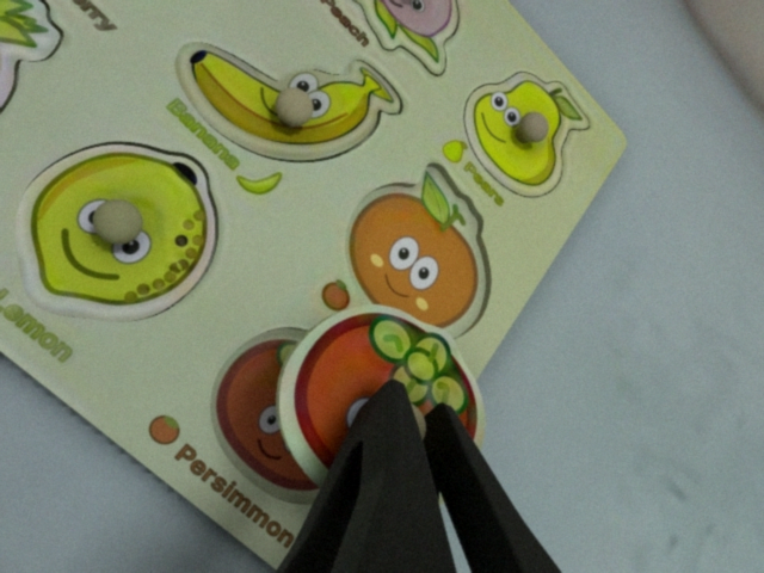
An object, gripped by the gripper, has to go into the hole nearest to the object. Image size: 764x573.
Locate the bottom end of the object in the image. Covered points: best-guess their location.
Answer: [383, 408]

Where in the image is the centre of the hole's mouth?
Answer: [302, 414]

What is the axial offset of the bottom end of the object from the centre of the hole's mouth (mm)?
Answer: 39.5 mm

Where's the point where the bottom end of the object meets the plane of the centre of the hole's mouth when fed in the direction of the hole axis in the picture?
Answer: [329, 408]

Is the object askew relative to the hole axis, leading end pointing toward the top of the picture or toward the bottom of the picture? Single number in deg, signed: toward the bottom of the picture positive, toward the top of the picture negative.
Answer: -6.9

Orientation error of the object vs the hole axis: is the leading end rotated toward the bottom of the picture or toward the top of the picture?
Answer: Up

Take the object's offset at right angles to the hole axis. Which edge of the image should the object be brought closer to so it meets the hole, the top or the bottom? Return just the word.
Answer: bottom

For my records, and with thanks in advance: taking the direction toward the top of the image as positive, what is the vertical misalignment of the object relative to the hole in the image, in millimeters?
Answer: +1.7 mm

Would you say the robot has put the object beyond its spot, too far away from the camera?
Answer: Yes

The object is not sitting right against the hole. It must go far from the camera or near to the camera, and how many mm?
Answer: Near to the camera, by 8.5 mm.
